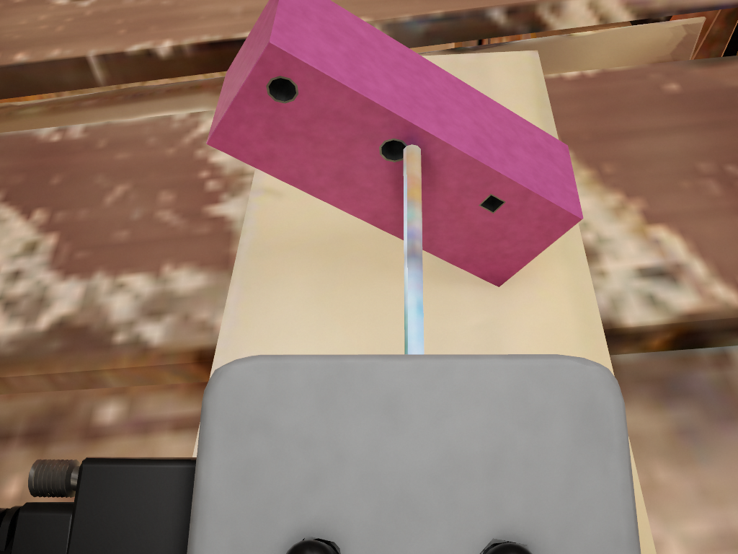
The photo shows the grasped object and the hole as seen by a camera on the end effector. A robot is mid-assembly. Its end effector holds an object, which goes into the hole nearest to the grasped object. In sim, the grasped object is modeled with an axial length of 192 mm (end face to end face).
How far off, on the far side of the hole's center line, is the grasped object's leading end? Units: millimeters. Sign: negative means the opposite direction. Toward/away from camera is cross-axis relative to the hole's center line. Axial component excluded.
-2.3
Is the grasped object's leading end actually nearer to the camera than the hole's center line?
yes
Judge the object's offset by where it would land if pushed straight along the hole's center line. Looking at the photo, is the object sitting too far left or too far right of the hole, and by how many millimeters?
Too far right, 6.5 mm
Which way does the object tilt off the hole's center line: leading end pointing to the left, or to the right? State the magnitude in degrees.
left, 0.6°
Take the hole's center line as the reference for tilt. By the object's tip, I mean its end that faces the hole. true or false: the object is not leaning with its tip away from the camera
true
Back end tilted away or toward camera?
away
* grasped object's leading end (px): [412, 147]
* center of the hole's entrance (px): [394, 150]
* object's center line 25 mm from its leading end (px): [412, 200]
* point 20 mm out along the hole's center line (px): [393, 187]
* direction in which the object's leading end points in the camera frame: [0.03, -0.81, 0.58]
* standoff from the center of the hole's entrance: 1.3 mm
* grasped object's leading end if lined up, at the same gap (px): [394, 152]
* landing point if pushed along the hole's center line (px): [412, 145]
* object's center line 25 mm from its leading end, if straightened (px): [412, 194]
